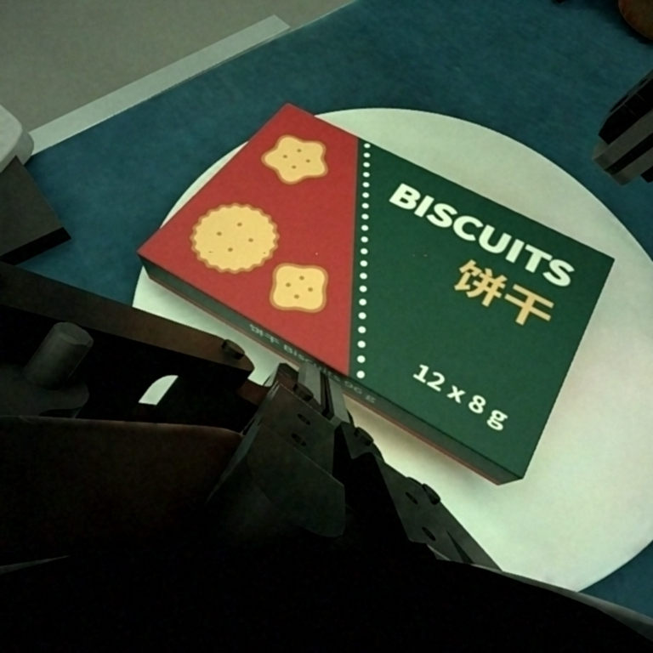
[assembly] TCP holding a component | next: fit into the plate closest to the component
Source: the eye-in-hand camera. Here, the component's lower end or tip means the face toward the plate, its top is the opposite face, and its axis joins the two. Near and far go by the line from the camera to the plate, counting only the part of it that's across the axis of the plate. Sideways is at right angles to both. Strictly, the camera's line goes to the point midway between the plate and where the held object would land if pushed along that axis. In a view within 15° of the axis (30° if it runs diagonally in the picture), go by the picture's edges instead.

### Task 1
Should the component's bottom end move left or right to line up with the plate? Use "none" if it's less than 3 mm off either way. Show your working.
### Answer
Lower end at (379, 280), plate at (426, 308)
Gap along the axis ≈ 2.8 mm
Pushed straight in, it lands at (378, 284)
Its miss has a component of 53.8 px left
Scale that way ≈ 2.61 px/mm
Offset = 53.8 / 2.61 = 20.6 mm
Final answer: right
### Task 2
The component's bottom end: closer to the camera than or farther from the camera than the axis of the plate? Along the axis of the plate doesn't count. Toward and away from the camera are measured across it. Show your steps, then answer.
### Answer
Lower end at (379, 280), plate at (426, 308)
Gap along the axis ≈ 2.8 mm
Pushed straight in, it lands at (378, 284)
Its miss has a component of 1.6 px farther from the camera
Scale that way ≈ 2.21 px/mm
Offset = 1.6 / 2.21 = 0.7 mm
Final answer: farther
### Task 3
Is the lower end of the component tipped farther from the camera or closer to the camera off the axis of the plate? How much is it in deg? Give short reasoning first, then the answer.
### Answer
If it were straight, the component would be seen about 33° from end-on
It's seen about 34° from end-on
Its top leans 34 - 33 = 1° farther from the camera, so its lower end points closer to the camera
Final answer: closer, 1°
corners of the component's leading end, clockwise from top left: (288, 130), (587, 281), (507, 492), (148, 279)
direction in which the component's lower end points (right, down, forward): [-0.09, 0.43, 0.90]
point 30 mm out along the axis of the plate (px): (452, 266)
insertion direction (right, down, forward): [-0.09, 0.42, 0.90]
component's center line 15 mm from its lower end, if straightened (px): (387, 258)
